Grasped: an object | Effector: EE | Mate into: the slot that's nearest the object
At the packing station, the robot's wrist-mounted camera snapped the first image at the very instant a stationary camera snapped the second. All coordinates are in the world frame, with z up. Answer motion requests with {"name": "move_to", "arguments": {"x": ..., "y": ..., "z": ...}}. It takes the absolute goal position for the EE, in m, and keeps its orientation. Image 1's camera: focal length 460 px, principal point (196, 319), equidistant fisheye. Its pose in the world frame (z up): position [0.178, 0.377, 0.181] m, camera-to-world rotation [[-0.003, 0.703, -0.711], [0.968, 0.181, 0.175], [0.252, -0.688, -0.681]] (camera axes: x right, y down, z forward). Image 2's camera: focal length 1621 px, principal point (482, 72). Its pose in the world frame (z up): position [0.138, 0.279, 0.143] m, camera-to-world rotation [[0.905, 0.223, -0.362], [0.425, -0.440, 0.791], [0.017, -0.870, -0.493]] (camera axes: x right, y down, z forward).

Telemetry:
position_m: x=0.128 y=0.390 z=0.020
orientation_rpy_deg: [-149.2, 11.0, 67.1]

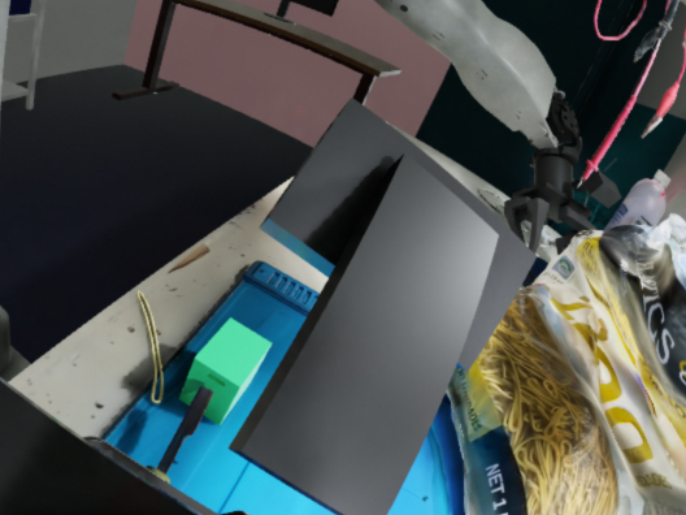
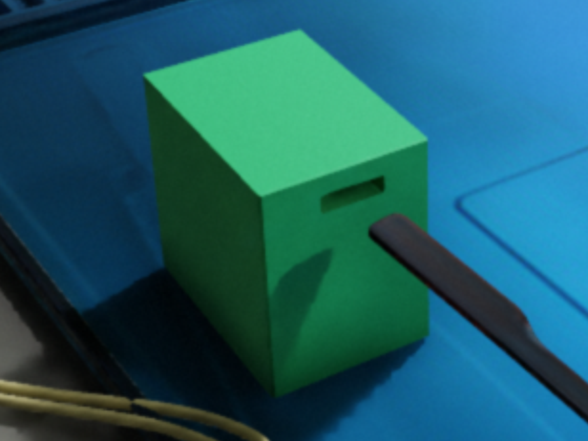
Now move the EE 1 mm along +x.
{"name": "move_to", "arguments": {"x": 0.129, "y": 0.390, "z": 0.020}}
